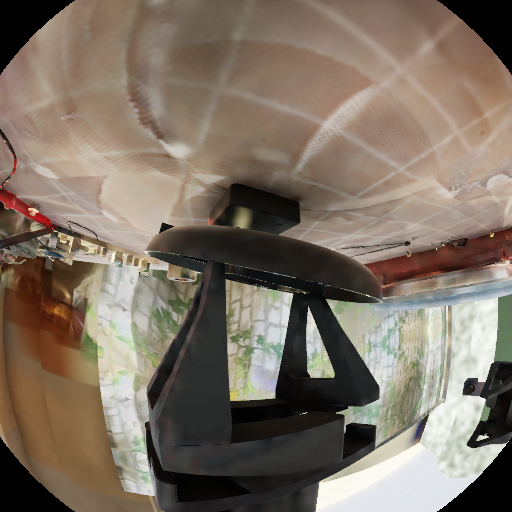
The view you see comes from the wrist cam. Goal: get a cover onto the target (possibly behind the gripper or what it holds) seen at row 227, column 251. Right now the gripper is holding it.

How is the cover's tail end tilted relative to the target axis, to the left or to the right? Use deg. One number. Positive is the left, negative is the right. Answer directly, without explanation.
+11

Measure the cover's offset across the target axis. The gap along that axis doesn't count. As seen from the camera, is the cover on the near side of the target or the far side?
near

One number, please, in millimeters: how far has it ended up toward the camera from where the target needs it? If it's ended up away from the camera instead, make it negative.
+8 mm

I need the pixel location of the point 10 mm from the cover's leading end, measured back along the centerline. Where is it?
(259, 276)

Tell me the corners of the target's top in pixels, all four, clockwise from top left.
(231, 203), (304, 222), (264, 243), (205, 232)

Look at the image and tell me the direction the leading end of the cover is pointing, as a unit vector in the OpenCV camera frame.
[0.21, -0.96, 0.17]

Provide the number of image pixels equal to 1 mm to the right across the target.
1.6

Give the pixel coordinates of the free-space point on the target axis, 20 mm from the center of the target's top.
(250, 258)

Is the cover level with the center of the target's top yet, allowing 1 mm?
No

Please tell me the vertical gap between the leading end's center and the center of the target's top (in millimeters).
22 mm

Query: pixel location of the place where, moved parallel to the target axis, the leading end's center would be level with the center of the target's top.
(263, 222)

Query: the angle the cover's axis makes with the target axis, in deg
12 degrees
